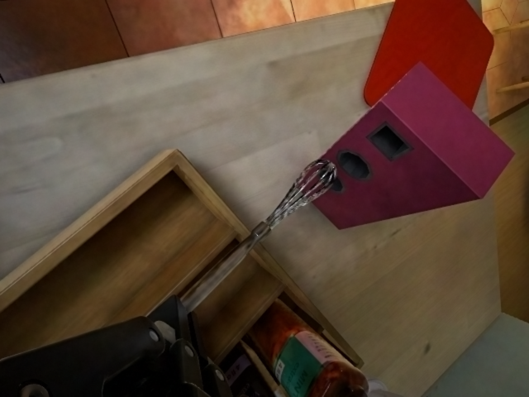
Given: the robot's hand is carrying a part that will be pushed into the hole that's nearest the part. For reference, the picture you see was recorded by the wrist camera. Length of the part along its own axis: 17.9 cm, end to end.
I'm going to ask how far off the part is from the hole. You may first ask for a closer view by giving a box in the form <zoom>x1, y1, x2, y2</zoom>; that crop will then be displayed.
<zoom>210, 80, 380, 250</zoom>
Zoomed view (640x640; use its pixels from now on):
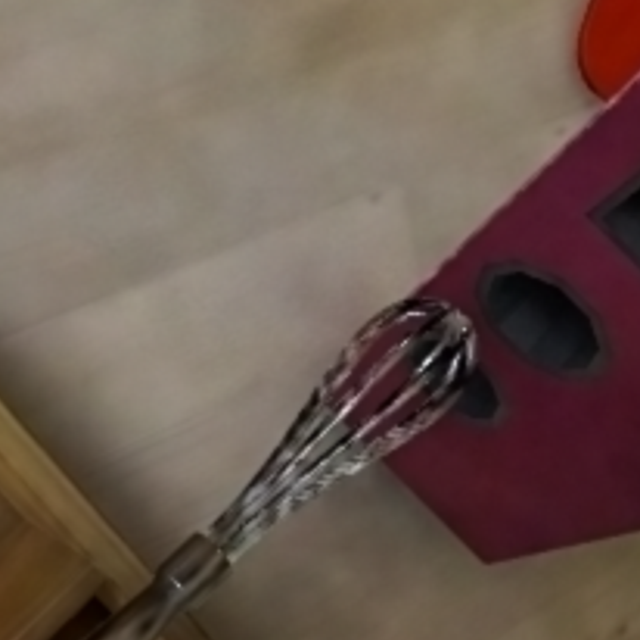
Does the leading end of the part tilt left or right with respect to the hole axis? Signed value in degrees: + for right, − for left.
+2
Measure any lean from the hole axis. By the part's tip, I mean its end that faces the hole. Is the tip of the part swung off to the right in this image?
Yes.
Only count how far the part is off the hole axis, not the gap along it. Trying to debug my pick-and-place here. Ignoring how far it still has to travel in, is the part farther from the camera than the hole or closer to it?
Closer
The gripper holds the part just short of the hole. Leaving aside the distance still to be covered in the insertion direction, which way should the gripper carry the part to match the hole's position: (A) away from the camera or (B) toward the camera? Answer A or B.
A
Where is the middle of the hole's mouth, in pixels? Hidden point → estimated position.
(540, 322)
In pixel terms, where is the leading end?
(458, 316)
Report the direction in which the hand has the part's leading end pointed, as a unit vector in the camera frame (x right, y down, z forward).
[0.71, -0.66, 0.24]
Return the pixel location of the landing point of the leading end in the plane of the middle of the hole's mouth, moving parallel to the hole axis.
(503, 270)
